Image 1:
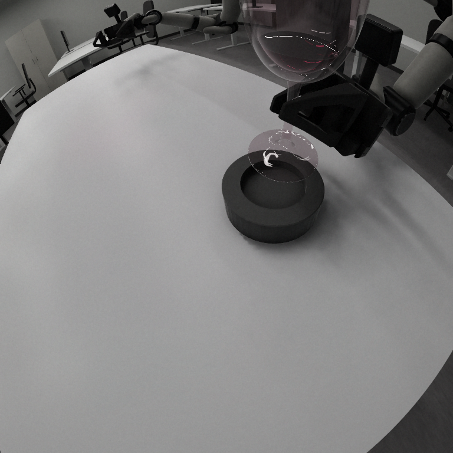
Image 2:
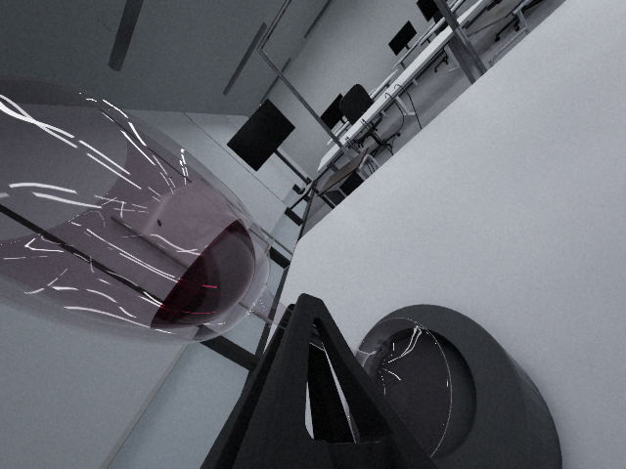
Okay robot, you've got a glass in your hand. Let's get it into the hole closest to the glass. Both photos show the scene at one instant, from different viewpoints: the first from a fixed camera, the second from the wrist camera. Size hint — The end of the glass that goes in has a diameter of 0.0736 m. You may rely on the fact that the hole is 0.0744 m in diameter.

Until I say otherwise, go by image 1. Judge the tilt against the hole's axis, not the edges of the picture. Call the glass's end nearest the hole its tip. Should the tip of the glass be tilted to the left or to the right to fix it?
The tip should be tilted to the right.
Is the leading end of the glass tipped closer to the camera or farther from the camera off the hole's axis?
farther
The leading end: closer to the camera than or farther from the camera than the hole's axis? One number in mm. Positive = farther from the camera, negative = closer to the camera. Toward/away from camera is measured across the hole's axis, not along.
10.1
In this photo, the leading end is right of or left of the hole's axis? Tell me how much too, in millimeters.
8.3 mm right
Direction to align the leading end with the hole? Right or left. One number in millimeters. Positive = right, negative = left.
-8.3
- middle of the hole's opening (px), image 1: x=273, y=182
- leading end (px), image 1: x=283, y=154
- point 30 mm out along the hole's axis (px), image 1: x=274, y=162
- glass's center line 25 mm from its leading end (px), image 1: x=286, y=137
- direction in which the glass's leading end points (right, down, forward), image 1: [0.07, 0.42, 0.90]
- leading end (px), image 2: x=389, y=379
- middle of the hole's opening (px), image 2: x=412, y=380
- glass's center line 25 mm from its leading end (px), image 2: x=357, y=360
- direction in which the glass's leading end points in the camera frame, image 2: [0.80, 0.57, 0.20]
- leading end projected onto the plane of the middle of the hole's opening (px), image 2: x=421, y=402
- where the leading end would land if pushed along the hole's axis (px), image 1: x=281, y=176
